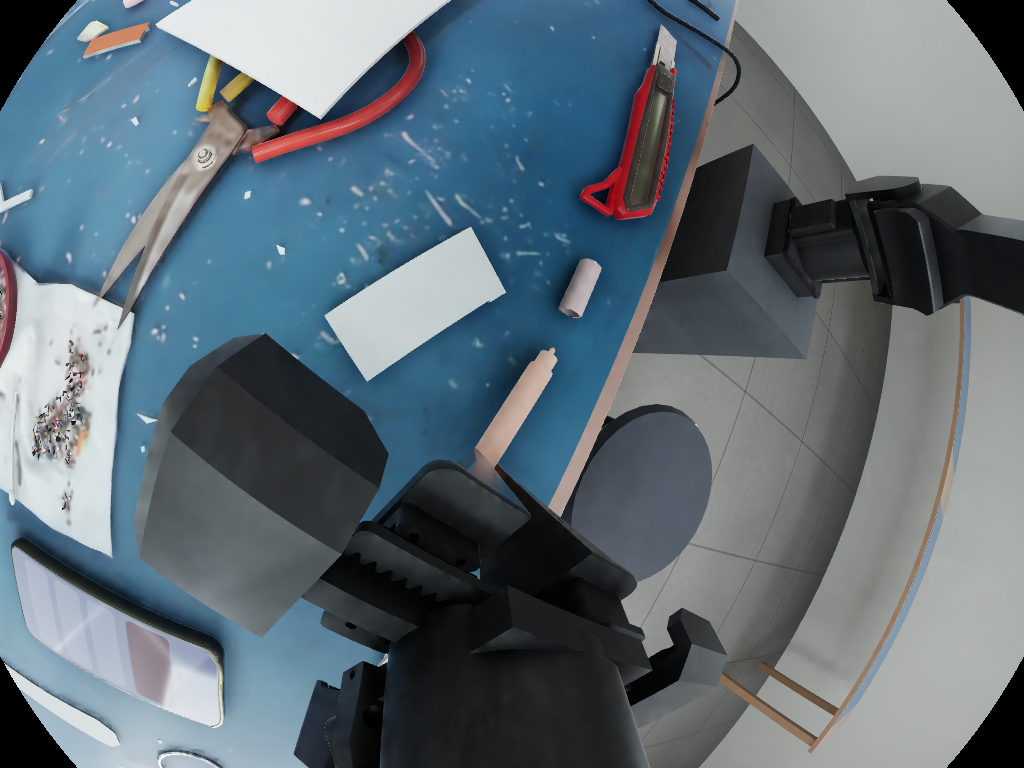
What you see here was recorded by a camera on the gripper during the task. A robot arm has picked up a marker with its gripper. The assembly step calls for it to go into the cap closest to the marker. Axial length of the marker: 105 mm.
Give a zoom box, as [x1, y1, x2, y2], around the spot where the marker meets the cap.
[470, 280, 610, 420]
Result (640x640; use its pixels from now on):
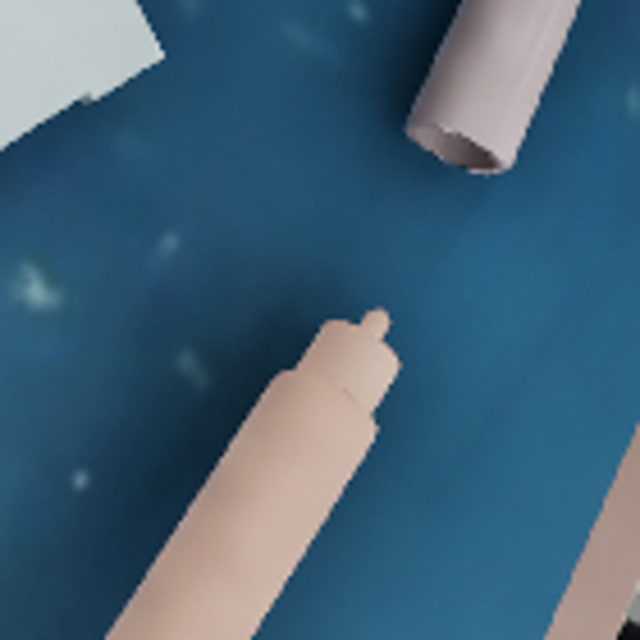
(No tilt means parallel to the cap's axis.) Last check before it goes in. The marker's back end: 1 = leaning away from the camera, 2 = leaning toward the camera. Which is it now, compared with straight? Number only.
2
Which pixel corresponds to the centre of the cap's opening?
[455, 149]
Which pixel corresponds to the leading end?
[383, 312]
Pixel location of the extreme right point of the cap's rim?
[497, 168]
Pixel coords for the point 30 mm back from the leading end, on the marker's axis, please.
[235, 546]
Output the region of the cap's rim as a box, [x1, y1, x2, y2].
[415, 127, 497, 171]
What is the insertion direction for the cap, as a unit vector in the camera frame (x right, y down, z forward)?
[0.42, -0.91, 0.08]
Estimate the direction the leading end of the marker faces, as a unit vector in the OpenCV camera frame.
[0.52, -0.80, 0.30]
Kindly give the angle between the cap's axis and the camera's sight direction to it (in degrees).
72.6°
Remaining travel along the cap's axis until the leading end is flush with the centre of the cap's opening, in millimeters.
20.1 mm
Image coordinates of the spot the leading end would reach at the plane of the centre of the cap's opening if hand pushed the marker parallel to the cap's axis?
[458, 144]
